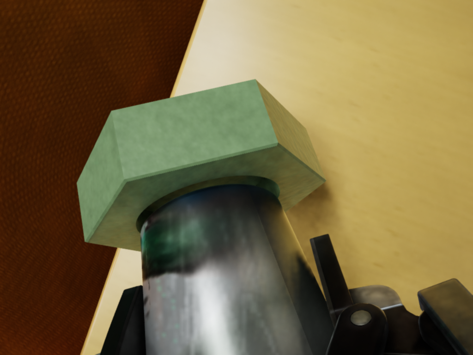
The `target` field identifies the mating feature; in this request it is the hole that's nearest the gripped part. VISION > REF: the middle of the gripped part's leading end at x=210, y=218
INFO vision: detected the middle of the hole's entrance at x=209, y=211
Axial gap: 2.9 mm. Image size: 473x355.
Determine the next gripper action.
Swing the gripped part's rear end 5° to the far side, pivoting on its leading end. Then push it straight in.
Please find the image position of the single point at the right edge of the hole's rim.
x=279, y=192
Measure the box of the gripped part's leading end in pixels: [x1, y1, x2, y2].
[140, 181, 277, 248]
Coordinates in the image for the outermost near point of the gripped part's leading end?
x=201, y=185
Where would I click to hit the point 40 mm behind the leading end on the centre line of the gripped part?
x=236, y=323
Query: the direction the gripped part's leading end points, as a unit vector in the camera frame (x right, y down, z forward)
[-0.25, -0.84, 0.49]
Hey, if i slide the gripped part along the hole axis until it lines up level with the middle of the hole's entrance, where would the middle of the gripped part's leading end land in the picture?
x=208, y=211
